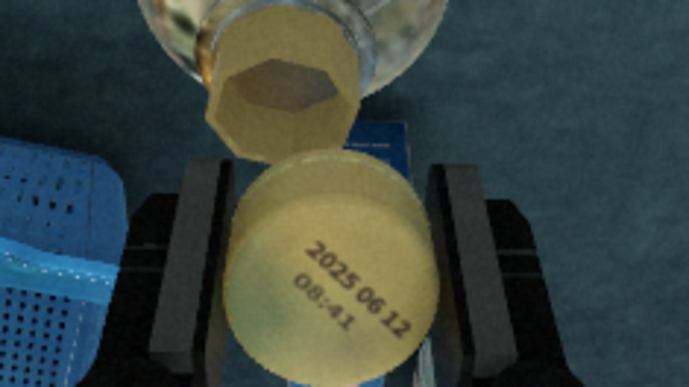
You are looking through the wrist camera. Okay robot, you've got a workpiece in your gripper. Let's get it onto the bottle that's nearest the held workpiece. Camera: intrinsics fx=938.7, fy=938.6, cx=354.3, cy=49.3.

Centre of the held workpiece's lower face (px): (330,240)
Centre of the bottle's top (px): (282,112)
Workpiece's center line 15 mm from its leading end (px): (331,291)
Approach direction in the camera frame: [-0.02, -0.60, 0.80]
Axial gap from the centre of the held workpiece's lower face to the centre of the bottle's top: 19.1 mm
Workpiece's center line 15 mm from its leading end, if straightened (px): (329,322)
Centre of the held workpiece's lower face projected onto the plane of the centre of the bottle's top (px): (330,154)
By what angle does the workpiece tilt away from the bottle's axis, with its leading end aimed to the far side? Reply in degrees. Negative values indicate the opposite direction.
21
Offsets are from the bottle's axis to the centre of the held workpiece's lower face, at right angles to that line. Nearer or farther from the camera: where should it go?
nearer
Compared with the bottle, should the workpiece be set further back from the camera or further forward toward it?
Further forward
